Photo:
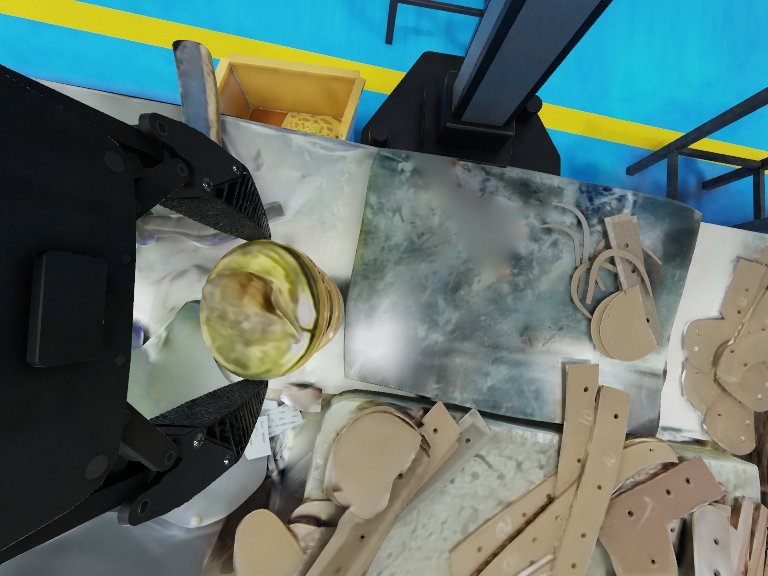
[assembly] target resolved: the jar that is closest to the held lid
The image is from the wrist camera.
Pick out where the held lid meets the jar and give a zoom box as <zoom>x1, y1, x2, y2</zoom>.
<zoom>140, 230, 410, 500</zoom>
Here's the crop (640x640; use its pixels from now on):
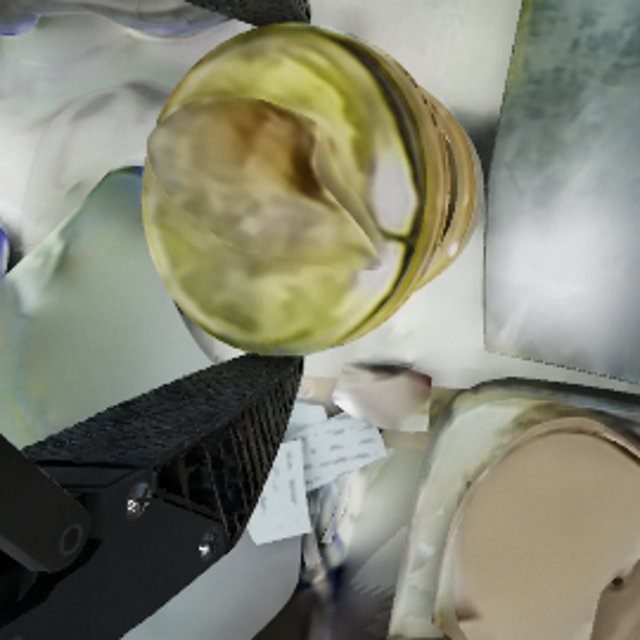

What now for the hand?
Swing the held lid's back end 20° right, pivoting on its leading end. Move the held lid 0.9 mm up in the image. Then push it straight on.
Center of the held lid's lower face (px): (301, 187)
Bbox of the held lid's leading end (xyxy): [170, 29, 449, 351]
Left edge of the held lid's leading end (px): (170, 187)
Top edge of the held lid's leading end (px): (306, 28)
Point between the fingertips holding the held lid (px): (315, 186)
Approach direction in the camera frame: [-0.10, 0.08, 0.99]
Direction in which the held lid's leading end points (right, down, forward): [0.25, 0.07, 0.96]
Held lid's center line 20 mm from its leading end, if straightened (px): (276, 185)
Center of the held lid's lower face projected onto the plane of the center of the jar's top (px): (341, 188)
